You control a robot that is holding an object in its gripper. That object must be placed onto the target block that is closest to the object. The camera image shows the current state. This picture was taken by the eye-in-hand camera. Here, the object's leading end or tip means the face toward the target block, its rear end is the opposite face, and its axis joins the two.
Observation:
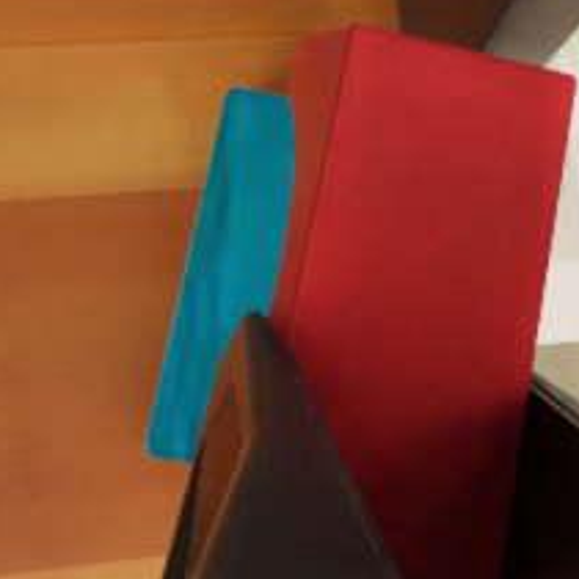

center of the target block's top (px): (279, 271)
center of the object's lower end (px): (354, 266)
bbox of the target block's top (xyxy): [141, 83, 395, 487]
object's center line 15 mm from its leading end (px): (386, 287)
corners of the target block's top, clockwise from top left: (226, 83), (395, 115), (340, 487), (141, 455)
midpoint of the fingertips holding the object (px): (358, 353)
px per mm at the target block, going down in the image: 6.6
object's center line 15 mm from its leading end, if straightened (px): (368, 255)
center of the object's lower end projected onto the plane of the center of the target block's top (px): (339, 278)
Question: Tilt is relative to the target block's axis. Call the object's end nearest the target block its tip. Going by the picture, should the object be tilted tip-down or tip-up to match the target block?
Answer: tip-down
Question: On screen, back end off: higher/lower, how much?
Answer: Lower, 15°
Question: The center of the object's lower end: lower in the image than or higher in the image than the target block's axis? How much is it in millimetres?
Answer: 1 mm lower
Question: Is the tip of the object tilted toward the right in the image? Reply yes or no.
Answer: no
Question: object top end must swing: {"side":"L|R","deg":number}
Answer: {"side":"L","deg":9}
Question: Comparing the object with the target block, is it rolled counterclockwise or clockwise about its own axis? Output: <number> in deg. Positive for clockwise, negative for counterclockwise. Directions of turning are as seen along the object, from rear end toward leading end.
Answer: 0
